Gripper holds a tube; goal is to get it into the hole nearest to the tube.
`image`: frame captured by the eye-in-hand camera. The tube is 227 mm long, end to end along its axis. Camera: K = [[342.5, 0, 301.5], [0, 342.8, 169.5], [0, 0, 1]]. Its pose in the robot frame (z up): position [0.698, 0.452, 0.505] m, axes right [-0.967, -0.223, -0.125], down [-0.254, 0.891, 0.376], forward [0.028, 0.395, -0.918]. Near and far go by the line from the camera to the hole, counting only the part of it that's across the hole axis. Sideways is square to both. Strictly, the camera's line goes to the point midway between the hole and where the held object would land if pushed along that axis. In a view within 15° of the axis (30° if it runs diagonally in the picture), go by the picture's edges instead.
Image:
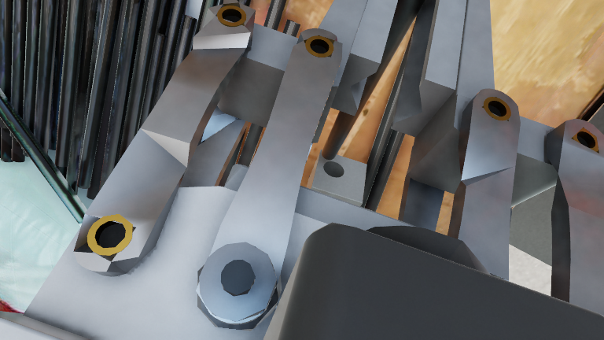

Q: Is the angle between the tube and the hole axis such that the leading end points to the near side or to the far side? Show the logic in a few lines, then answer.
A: If it were straight, the tube would be seen about 44° from end-on
It's seen about 23° from end-on
Its rear end leans 44 - 23 = 21° to the near side, so its leading end points to the far side
Answer: far side
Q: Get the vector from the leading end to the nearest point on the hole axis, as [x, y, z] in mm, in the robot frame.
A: [-8.4, 2.5, 3.3]
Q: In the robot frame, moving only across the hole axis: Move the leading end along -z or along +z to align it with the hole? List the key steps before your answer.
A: Move right ≈ 9.0 mm, along [-0.98, 0.15, 0.11]
Move to the far side ≈ -2.7 mm, along [-0.16, -0.43, -0.89]
z: 9.0 × 0.11 + -2.7 × -0.89 = 3.4 mm
Answer: +z
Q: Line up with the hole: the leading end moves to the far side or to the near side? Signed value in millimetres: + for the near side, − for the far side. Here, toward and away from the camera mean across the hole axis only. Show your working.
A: Leading end at (328, 153), hole at (333, 169)
Gap along the axis ≈ 10.9 mm
Pushed straight in, it lands at (324, 162)
Its miss has a component of 2.5 px to the far side
Scale that way ≈ 0.92 px/mm
Offset = 2.5 / 0.92 = 2.7 mm
Answer: 2.7
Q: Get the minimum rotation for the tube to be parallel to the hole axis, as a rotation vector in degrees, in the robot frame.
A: [22, -3, -1]
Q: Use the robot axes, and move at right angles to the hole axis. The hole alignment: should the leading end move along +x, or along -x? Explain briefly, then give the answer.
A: Move right ≈ 9.0 mm, along [-0.98, 0.15, 0.11]
Move to the far side ≈ -2.7 mm, along [-0.16, -0.43, -0.89]
x: 9.0 × -0.98 + -2.7 × -0.16 = -8.4 mm
Answer: -x
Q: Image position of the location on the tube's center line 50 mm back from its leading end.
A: (342, 127)
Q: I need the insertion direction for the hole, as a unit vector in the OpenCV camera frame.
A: [-0.23, 0.61, 0.76]
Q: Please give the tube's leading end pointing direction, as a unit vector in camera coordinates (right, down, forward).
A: [-0.10, 0.30, 0.95]
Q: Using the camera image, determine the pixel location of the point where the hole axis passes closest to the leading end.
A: (338, 160)
